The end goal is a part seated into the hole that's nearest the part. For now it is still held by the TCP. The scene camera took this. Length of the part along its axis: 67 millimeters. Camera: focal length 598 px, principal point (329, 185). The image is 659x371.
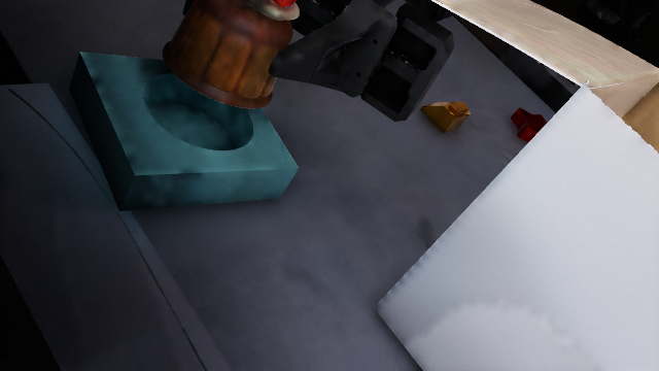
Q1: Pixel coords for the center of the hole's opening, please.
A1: (200, 110)
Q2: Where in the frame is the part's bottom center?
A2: (217, 77)
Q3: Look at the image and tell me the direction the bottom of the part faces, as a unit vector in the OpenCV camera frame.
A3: [-0.47, 0.75, 0.46]
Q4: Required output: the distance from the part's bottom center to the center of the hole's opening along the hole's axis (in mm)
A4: 22 mm
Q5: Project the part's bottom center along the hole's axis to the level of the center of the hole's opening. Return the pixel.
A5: (203, 106)
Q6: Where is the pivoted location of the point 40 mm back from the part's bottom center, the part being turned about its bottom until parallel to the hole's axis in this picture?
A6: (245, 17)
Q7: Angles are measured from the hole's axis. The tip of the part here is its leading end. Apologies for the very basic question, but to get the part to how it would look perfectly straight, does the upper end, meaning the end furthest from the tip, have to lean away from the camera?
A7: No
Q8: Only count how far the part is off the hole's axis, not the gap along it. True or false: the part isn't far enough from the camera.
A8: False
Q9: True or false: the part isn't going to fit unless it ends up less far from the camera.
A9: True
